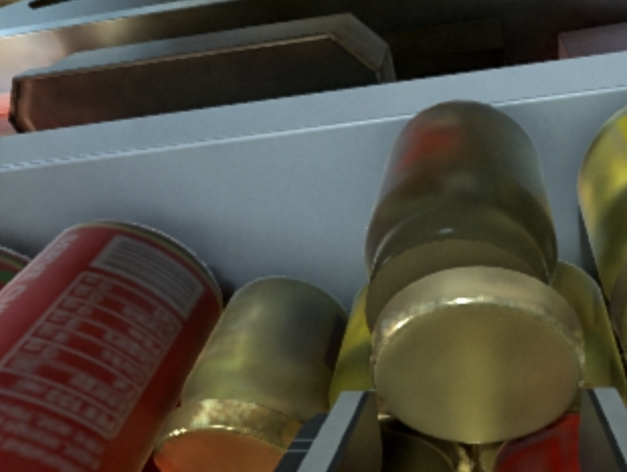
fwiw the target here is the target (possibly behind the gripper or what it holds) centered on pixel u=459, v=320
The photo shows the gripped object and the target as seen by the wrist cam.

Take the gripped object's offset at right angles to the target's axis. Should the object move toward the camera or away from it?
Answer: toward
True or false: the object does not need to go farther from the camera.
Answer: True
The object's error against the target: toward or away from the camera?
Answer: Away
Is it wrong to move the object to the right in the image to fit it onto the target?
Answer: Yes
